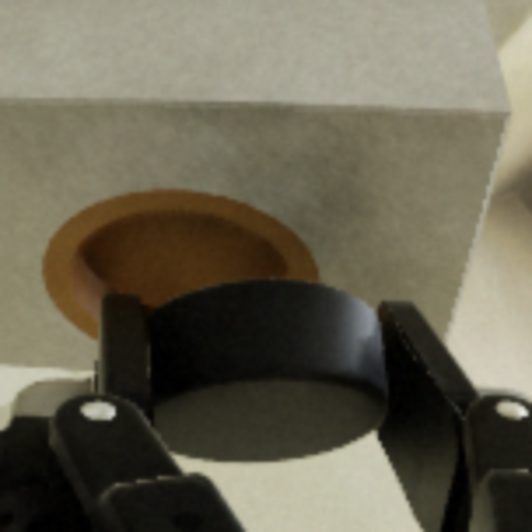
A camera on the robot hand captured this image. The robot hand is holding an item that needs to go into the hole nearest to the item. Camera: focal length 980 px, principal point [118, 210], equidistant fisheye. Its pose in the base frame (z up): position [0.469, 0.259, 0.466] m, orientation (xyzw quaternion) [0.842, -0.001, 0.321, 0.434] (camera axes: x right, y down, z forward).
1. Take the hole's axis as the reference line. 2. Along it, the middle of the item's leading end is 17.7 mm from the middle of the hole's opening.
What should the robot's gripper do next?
Swing the item's back end 5° left and 10° toward the camera, pivoting on its leading end. Move the item 14.7 mm left and 10.5 mm away from the camera. Then push it straight in.

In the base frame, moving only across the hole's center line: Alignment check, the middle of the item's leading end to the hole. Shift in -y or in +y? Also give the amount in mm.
14.6 mm -y

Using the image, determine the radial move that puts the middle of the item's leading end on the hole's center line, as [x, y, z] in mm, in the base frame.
[-8.0, -14.6, -7.0]
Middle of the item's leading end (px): [256, 334]
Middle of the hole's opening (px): [180, 286]
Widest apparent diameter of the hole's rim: 224 px
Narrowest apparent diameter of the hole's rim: 139 px
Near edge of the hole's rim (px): [181, 210]
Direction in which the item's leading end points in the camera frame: [0.02, -0.84, 0.55]
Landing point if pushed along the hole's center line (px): [259, 256]
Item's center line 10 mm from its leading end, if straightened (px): [254, 382]
